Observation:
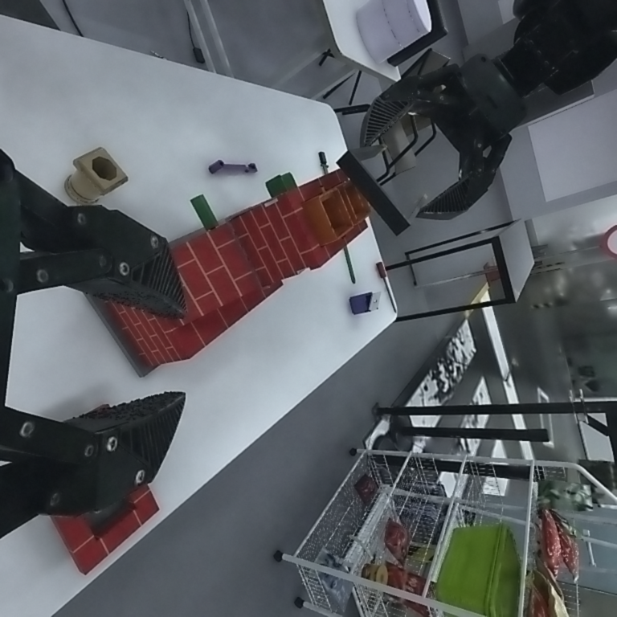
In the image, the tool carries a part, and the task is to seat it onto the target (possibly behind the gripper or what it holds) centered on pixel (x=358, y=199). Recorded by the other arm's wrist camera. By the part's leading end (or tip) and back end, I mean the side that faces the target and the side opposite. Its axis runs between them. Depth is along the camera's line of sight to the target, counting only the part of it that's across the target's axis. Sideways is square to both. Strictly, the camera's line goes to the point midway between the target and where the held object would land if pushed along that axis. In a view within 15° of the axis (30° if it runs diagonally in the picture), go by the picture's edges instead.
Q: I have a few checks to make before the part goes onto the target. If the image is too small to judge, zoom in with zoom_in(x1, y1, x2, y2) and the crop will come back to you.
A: zoom_in(290, 110, 480, 300)
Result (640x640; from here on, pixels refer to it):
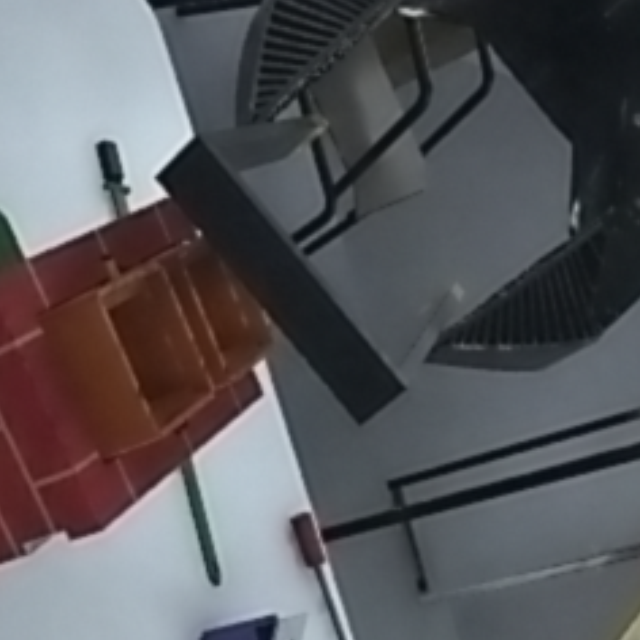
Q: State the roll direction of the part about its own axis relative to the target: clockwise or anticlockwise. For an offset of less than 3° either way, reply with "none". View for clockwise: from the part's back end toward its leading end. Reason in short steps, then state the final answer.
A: Across its leading end, its midline runs from (234, 157) to (402, 362)
Matched to the target, that would run from (234, 157) to (402, 362)
So it's rolled about 0°
Final answer: none
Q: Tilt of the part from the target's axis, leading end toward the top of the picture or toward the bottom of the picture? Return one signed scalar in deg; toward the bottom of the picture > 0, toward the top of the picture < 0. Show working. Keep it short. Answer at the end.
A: Leading end at (319, 261)
10 mm back along its center line: (346, 236)
If it were straight, that would be at (350, 247)
The difference has a component of 11.7 px toward the top of the picture
At about 3.62 px/mm, that's 11.7 / 3.62 = 3.2 mm
Its back end leans asin(3.2 / 10) = 19° that way, so its leading end points toward the bottom of the picture
Final answer: 19
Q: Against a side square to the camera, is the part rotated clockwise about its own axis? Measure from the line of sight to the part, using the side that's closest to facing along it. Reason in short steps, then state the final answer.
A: Across its leading end, its midline runs from (234, 157) to (402, 362)
Square to the camera, that would run from (233, 158) to (402, 362)
So it's rolled about 2° clockwise
Final answer: yes
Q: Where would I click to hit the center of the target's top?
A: (230, 301)
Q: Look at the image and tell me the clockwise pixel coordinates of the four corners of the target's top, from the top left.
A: (173, 248), (229, 219), (281, 347), (230, 386)
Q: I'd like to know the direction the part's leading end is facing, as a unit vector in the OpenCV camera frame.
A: [-0.67, 0.52, 0.53]
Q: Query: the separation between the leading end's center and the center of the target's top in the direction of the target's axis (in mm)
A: 30.5
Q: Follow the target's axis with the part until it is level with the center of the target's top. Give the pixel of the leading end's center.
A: (229, 300)
